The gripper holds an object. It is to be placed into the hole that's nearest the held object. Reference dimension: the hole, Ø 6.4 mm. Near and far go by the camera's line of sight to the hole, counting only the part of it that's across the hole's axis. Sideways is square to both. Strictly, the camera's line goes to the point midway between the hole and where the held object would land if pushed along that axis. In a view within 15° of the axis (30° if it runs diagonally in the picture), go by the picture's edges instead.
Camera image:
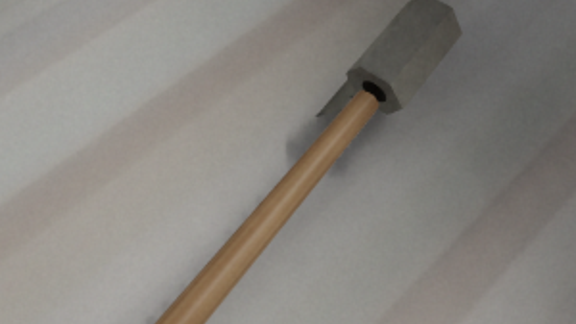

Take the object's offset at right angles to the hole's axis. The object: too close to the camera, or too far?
Too far

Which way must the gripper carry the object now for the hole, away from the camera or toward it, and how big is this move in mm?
Toward the camera, 2 mm.

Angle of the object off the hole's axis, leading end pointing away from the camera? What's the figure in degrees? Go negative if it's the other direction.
4

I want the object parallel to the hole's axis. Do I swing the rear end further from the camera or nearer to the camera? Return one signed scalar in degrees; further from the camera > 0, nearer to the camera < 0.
4
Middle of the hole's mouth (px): (374, 91)
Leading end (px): (369, 98)
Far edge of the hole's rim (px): (370, 96)
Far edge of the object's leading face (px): (365, 103)
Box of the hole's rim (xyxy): [362, 80, 386, 102]
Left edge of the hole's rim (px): (362, 82)
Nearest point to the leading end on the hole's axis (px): (370, 95)
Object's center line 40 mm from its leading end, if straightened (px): (248, 246)
